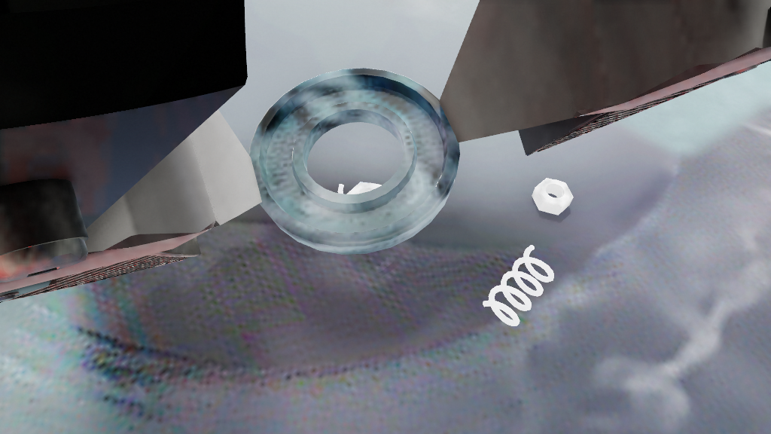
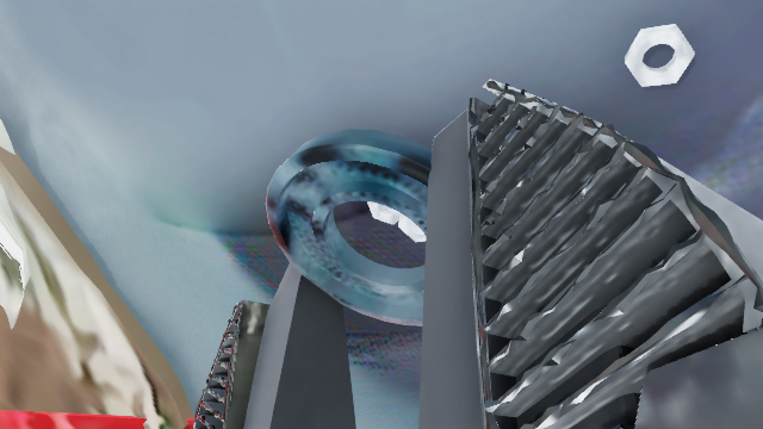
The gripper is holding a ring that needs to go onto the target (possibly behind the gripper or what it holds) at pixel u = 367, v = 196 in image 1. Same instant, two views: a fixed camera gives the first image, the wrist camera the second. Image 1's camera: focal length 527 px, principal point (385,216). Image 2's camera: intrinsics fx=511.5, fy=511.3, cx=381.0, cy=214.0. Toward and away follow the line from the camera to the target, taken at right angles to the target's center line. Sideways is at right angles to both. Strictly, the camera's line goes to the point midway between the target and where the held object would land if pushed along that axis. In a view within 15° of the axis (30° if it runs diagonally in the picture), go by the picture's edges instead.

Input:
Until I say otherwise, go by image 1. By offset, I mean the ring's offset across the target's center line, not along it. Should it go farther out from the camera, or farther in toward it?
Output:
Farther in toward the camera, 4 mm.

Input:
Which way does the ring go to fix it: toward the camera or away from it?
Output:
Toward the camera, 4 mm.

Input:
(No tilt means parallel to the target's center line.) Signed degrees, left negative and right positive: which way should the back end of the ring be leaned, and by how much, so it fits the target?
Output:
+6°

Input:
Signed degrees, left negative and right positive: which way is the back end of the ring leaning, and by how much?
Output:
-6°

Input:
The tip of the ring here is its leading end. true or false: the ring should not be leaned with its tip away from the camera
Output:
true
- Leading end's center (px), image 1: (355,161)
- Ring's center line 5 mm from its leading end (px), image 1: (353,149)
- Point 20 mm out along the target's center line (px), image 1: (368,135)
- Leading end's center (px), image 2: (385,228)
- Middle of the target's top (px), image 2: (418,224)
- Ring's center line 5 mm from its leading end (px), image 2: (376,246)
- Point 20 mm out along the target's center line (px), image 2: (385,281)
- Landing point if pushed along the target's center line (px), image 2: (397,211)
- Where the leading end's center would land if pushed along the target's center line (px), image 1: (355,182)

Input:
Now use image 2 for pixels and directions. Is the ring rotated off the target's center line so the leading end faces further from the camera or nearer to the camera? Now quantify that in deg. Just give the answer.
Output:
Nearer, 11 degrees

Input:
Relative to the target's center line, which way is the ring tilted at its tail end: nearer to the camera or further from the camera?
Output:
Further
